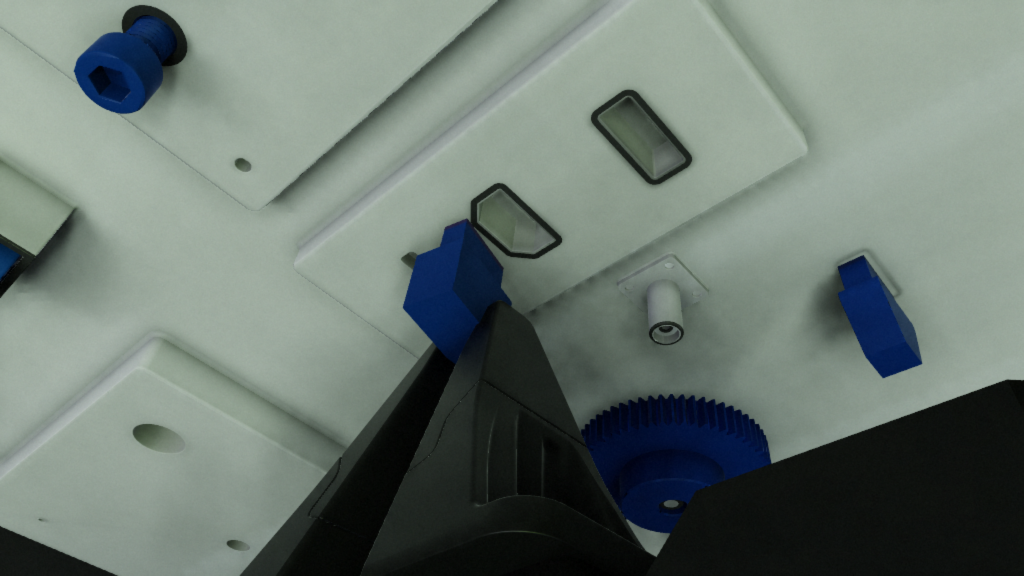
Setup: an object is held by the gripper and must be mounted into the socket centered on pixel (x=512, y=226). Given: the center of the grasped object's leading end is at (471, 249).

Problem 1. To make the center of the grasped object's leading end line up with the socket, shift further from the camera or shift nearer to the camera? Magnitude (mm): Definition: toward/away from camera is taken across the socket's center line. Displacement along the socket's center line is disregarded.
4.4 mm nearer
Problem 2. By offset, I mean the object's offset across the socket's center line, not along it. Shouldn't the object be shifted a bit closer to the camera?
Yes
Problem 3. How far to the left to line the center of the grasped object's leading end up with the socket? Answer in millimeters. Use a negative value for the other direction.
-8.6
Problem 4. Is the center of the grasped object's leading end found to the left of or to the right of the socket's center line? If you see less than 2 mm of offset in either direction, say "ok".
left
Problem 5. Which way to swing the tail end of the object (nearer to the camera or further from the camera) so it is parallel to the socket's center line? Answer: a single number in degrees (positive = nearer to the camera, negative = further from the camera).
-1
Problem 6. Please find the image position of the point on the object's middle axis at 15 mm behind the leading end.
(462, 294)
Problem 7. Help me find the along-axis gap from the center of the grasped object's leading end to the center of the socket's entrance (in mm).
5.5
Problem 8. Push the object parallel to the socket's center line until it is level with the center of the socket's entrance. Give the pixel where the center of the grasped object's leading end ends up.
(474, 234)
